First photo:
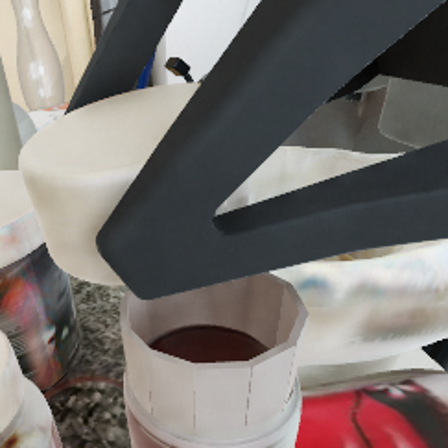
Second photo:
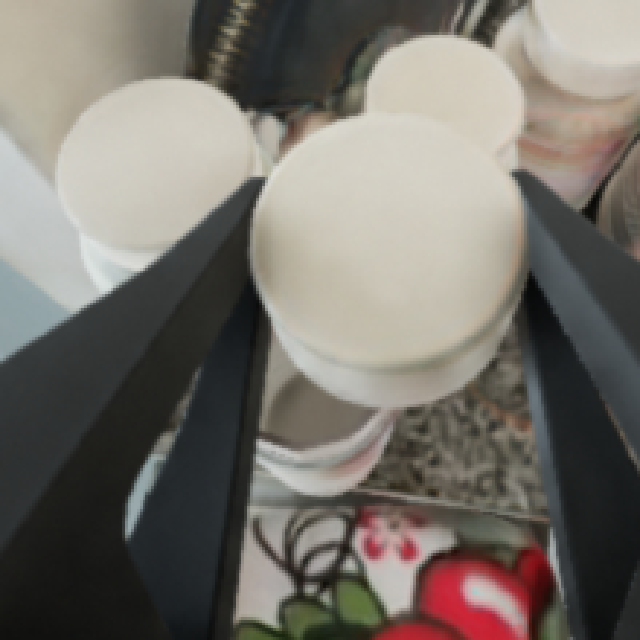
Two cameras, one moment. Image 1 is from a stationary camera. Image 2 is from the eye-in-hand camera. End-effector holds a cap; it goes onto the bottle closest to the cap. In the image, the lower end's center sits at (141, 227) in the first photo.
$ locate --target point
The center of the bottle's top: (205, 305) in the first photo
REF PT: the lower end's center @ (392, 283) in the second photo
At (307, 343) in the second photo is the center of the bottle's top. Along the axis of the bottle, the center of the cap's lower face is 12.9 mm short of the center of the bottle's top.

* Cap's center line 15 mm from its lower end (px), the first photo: (130, 158)
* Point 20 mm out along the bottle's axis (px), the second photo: (299, 314)
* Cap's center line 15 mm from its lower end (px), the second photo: (391, 246)
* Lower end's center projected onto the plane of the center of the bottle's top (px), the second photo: (389, 304)
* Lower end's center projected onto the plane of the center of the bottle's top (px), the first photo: (146, 278)
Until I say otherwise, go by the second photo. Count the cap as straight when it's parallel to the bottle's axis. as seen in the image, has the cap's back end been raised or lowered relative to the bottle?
it's been raised.
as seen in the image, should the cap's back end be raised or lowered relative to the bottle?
it should be lowered.
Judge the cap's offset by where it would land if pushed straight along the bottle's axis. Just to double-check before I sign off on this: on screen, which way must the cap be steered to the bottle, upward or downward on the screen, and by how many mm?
Downward, 7.1 mm
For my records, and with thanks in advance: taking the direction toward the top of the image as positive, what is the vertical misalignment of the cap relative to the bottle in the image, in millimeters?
+7.1 mm
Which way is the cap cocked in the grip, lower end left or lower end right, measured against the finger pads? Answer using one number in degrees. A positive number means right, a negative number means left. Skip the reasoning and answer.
-1
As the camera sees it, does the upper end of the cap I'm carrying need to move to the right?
Yes
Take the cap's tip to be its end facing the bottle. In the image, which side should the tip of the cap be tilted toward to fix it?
Left
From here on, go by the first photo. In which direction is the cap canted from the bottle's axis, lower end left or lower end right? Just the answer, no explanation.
Right
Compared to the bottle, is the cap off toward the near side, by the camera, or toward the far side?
Toward the far side, 10.7 mm.
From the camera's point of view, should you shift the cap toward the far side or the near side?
The near side
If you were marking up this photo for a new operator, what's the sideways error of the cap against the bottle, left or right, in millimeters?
Left, 11.8 mm
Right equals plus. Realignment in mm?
11.8 mm
